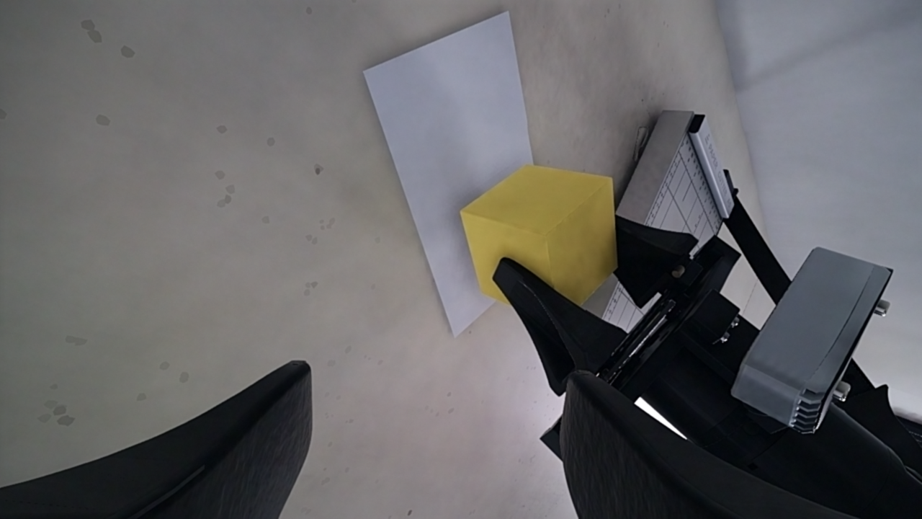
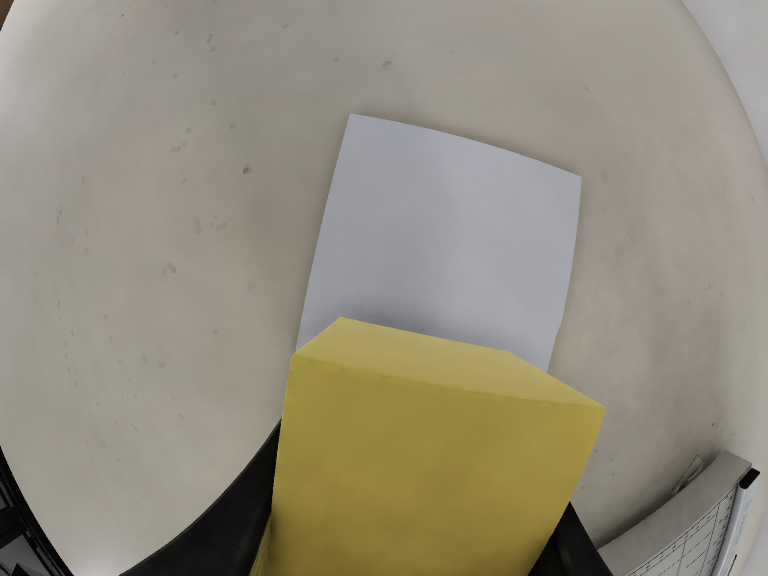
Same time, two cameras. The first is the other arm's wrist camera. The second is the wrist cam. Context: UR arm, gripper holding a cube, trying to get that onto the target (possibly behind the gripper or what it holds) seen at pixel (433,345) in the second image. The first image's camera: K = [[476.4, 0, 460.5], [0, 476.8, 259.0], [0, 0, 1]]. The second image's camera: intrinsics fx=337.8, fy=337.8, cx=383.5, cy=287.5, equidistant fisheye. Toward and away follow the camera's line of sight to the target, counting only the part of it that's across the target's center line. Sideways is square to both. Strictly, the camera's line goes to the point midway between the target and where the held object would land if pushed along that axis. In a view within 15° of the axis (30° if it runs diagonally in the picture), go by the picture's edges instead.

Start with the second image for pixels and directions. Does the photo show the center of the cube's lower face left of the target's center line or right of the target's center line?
left

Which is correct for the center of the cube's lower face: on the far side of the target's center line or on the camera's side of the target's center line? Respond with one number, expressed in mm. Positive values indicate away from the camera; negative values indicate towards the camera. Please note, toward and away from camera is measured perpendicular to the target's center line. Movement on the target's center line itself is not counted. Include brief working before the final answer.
The second image: leading end at (407, 416), target at (433, 345)
The first image: leading end at (503, 228), target at (479, 185)
Let g be the gap along the axis, d the offset away from the second image's camera, and s the offset to the right in the second image
s ≈ -18.1 mm
In the second image it looks 14.6 mm out along the axis: 0.23 g + 0.93 d + 0.29 s = 14.6
In the first image it looks 19.7 mm out along the axis: 0.73 g + 0.63 d + 0.26 s = 19.7
Solving: g = 19.1 mm, d = 16.6 mm
Answer: 16.6

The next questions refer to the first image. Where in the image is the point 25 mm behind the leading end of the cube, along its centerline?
(535, 238)

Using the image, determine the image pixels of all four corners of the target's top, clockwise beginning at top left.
(362, 72), (508, 8), (549, 253), (454, 338)

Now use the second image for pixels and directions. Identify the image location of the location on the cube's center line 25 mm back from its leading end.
(412, 450)

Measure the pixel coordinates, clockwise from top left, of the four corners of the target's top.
(349, 114), (582, 175), (492, 528), (274, 494)

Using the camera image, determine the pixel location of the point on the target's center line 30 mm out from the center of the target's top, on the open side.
(446, 363)

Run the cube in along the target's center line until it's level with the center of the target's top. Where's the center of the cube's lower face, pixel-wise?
(404, 398)

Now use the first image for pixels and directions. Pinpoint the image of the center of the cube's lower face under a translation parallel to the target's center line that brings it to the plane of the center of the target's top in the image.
(481, 222)
